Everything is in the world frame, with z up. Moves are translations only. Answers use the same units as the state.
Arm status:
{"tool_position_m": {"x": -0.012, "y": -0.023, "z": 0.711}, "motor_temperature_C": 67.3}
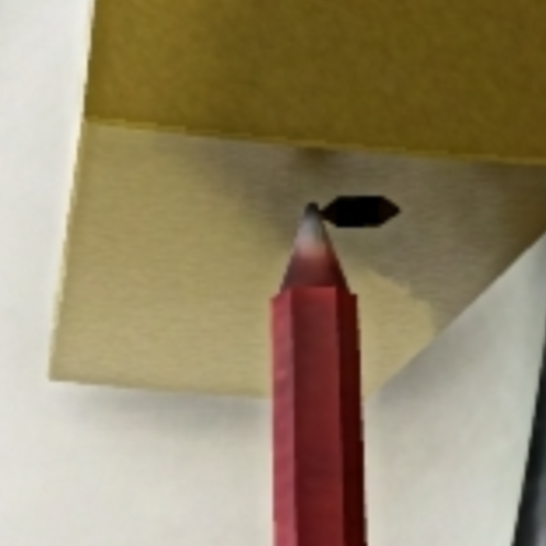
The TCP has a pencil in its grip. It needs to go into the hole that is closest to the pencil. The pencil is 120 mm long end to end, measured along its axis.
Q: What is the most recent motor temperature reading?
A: 67.3 C
